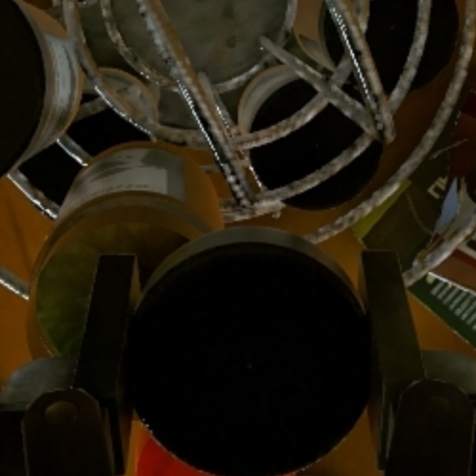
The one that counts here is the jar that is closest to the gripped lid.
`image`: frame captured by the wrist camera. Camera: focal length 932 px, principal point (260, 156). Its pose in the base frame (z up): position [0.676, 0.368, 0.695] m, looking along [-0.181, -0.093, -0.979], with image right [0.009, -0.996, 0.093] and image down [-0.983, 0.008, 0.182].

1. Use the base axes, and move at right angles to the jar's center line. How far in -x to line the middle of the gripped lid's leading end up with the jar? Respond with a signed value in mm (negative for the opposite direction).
-2.2

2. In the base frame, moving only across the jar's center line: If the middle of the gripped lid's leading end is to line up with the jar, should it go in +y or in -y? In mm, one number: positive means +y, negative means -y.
22.5

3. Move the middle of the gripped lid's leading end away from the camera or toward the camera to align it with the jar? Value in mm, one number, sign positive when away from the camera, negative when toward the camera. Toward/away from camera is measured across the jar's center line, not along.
-3.2

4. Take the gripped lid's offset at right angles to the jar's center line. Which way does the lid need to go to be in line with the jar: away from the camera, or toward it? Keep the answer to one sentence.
It needs to go toward the camera.

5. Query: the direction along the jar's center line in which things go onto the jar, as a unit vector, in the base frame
[0.00, 0.00, -1.00]

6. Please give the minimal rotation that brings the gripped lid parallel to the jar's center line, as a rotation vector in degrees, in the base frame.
[5, -1, 0]
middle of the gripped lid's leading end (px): (249, 340)
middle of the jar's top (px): (133, 301)
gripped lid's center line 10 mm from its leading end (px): (249, 360)
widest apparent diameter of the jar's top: 184 px
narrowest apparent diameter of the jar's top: 171 px
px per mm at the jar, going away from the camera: 4.6
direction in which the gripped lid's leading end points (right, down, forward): [-0.01, -0.17, 0.99]
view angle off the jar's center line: 19 deg
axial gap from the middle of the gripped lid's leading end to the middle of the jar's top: 17.1 mm
